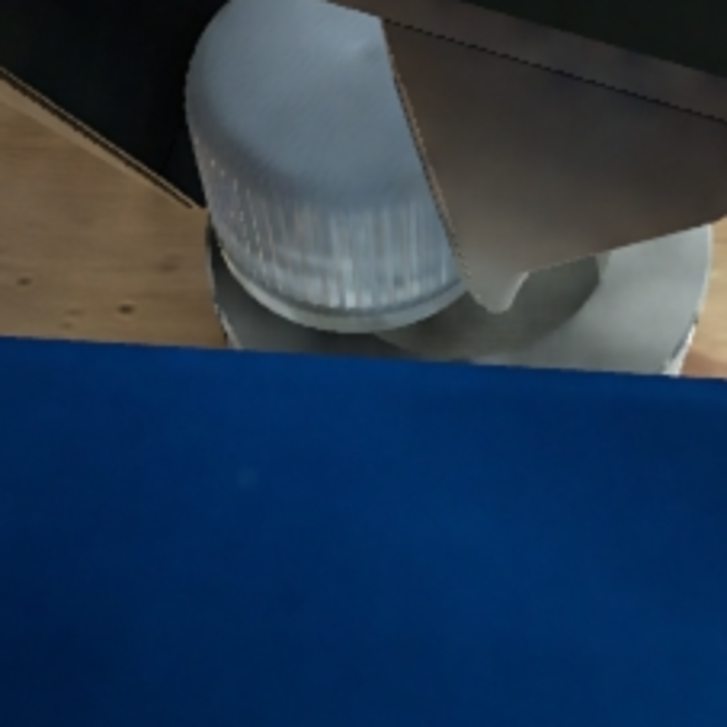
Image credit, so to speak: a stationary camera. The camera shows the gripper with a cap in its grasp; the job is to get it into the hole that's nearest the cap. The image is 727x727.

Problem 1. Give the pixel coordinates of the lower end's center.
(361, 204)

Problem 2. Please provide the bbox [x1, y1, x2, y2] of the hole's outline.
[307, 98, 613, 356]

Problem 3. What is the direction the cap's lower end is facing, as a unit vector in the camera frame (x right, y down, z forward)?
[-0.05, 0.57, 0.82]

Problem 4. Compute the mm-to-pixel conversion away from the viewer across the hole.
7.7

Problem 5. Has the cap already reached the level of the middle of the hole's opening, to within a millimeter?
yes

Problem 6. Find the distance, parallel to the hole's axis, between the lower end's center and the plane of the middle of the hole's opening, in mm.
0.7 mm

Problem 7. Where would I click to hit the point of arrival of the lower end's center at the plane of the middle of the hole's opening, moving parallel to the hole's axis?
(361, 208)

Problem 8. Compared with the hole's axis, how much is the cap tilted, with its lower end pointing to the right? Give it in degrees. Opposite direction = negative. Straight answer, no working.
-1

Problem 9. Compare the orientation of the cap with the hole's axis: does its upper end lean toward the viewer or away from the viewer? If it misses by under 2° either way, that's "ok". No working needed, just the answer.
ok

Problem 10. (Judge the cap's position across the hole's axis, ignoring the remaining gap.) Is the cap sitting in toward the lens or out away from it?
out
